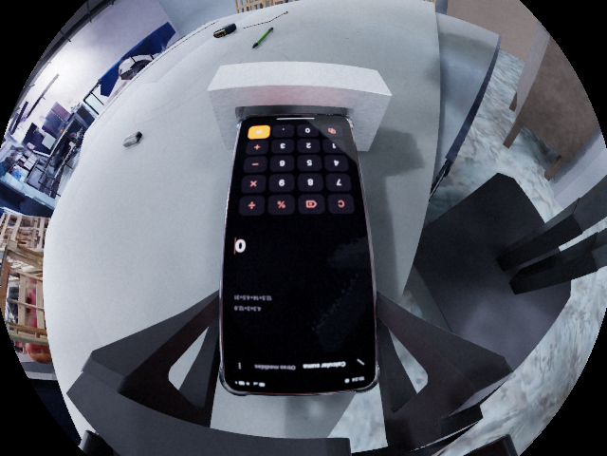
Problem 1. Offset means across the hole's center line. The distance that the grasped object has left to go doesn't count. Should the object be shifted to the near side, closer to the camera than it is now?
Yes

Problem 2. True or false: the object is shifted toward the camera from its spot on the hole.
False

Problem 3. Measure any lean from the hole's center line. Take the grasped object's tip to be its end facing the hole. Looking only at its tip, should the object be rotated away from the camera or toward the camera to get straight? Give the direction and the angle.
Away from the camera, 4°

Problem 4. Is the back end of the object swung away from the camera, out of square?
Yes

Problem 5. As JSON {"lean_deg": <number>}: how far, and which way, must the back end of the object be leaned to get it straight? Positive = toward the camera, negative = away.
{"lean_deg": 4}

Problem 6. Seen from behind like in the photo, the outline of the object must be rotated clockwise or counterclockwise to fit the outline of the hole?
clockwise
